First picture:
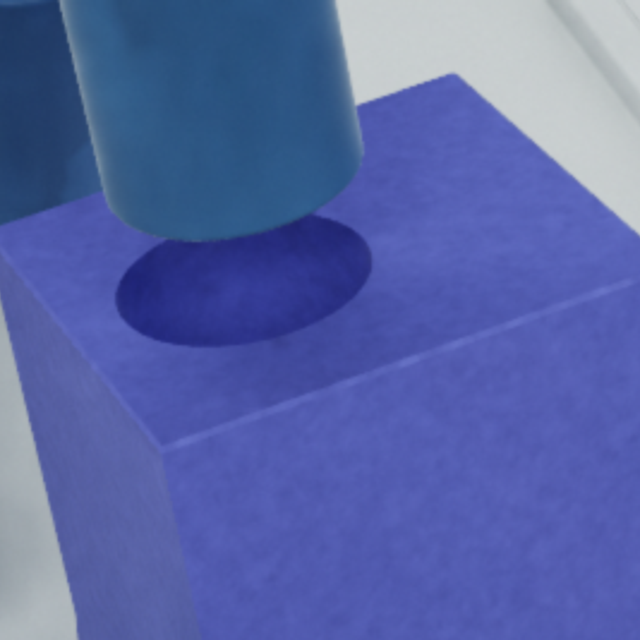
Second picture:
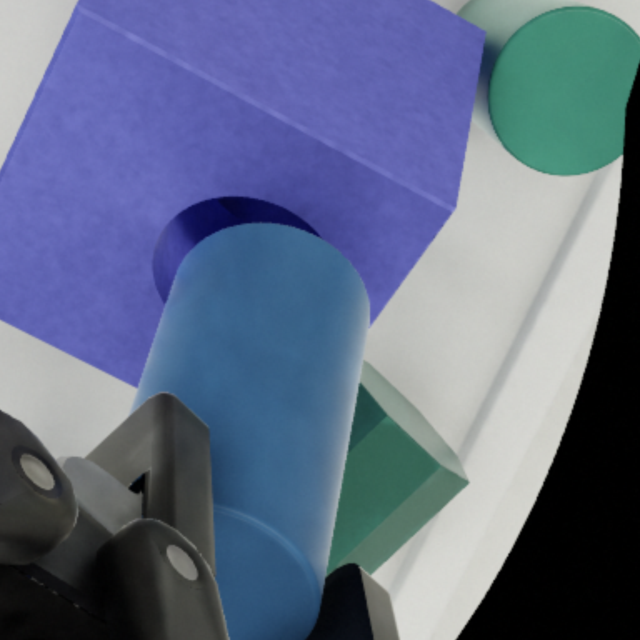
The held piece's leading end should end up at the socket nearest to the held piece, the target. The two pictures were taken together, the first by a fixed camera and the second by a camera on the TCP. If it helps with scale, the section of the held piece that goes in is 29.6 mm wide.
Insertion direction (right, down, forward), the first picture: [0.14, 0.83, 0.54]
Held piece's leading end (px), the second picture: [271, 304]
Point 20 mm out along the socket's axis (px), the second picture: [220, 352]
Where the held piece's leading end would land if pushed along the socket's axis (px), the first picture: [265, 329]
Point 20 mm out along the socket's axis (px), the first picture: [214, 128]
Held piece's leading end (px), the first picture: [235, 174]
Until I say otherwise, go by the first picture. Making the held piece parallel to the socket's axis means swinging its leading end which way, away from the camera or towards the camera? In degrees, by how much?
1° towards
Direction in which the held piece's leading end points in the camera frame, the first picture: [0.15, 0.82, 0.56]
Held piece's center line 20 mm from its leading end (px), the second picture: [249, 388]
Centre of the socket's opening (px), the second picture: [244, 277]
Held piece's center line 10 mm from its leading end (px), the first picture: [218, 97]
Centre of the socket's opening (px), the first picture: [243, 278]
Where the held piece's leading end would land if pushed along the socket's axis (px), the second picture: [293, 228]
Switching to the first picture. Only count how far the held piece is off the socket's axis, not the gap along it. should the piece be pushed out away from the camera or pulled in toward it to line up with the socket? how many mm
pushed out away from the camera, 13.0 mm
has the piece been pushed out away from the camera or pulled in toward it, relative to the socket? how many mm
pulled in toward the camera, 13.0 mm
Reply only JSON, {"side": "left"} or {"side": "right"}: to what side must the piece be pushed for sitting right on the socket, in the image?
{"side": "left"}
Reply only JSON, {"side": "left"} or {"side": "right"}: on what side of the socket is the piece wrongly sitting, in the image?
{"side": "right"}
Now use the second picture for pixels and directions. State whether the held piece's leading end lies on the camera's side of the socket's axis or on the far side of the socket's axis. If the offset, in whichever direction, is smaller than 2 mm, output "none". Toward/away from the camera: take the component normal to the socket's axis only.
Camera's side
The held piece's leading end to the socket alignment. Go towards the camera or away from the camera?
Away
